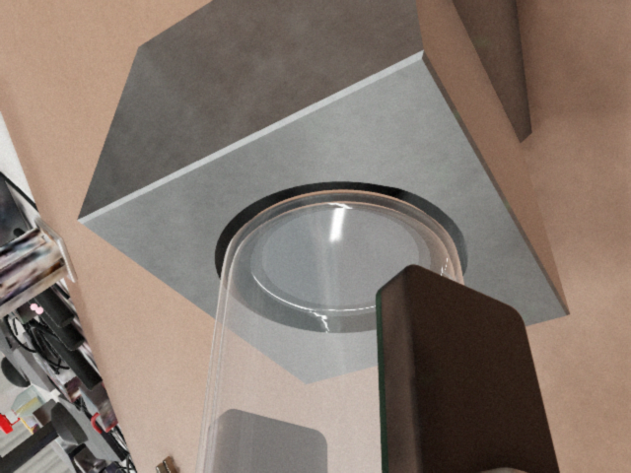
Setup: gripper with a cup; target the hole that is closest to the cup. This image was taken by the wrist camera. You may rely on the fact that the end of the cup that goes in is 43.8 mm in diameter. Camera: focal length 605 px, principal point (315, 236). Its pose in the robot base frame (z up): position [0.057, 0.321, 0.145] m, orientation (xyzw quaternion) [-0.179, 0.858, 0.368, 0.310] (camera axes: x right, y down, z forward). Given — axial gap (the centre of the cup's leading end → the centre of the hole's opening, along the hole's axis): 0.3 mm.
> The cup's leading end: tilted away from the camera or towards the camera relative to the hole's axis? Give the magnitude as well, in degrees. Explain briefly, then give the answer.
If it were straight, the cup would be seen about 53° from end-on
It's seen about 53° from end-on
Its rear end leans 53 - 53 = 0°
=> 0°

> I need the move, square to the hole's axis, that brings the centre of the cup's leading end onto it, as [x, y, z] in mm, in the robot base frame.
[-0.3, 3.1, -0.4]

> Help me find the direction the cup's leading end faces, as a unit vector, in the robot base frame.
[0.67, -0.04, -0.75]

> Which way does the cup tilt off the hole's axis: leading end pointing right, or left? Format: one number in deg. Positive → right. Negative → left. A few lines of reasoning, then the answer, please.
Leading end at (339, 260)
30 mm back along its center line: (344, 411)
If it were straight, that would be at (341, 411)
The difference has a component of 2.9 px right
At about 6.33 px/mm, that's 2.9 / 6.33 = 0.5 mm
Its rear end leans asin(0.5 / 30) = 1° that way, so its leading end points left
=> -1

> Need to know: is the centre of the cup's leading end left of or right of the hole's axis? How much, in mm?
Left, 0.1 mm

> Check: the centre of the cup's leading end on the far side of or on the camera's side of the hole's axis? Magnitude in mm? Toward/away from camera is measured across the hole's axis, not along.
Camera's side, 3.2 mm

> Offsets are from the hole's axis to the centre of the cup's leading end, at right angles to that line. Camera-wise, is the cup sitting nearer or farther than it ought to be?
nearer

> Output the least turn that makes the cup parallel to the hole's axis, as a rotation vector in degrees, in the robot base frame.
[0, 1, 0]

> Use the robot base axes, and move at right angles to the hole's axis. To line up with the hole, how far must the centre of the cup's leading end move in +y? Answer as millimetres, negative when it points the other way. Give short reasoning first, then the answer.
Move right ≈ 0.1 mm, along [-0.75, -0.12, -0.65]
Move away from the camera ≈ 3.2 mm, along [-0.06, 0.99, -0.11]
y: 0.1 × -0.12 + 3.2 × 0.99 = 3.2 mm
=> +3.2

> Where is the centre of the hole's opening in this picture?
(340, 268)

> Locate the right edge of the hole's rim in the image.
(466, 267)

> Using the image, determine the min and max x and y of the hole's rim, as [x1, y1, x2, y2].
[214, 181, 467, 332]

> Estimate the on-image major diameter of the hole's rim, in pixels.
253 px

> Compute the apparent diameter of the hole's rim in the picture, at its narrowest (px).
151 px

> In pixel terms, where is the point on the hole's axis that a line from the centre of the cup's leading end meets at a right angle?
(340, 270)

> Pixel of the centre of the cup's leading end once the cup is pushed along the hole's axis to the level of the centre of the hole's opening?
(339, 259)
